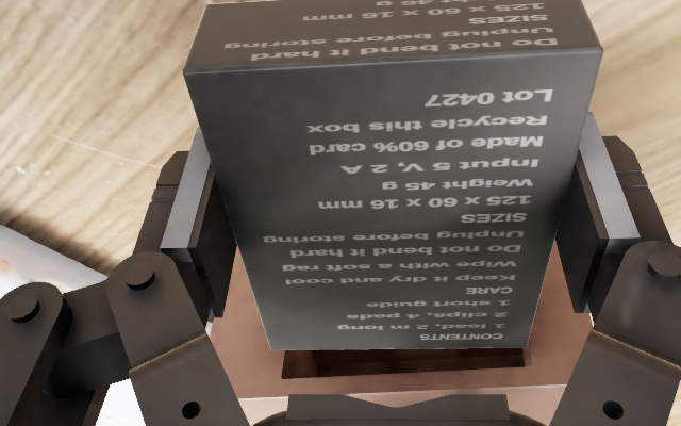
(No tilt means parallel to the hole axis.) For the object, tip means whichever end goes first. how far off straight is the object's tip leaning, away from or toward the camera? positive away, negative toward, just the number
+3°
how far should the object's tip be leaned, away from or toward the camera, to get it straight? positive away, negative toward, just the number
-3°
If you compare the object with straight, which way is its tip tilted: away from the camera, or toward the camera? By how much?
Away from the camera, 3 degrees
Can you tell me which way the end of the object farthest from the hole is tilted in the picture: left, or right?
Right
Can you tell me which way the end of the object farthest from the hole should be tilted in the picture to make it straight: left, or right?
Left
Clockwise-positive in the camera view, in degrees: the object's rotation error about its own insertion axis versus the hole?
-2°
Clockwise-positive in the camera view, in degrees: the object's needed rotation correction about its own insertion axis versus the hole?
2°
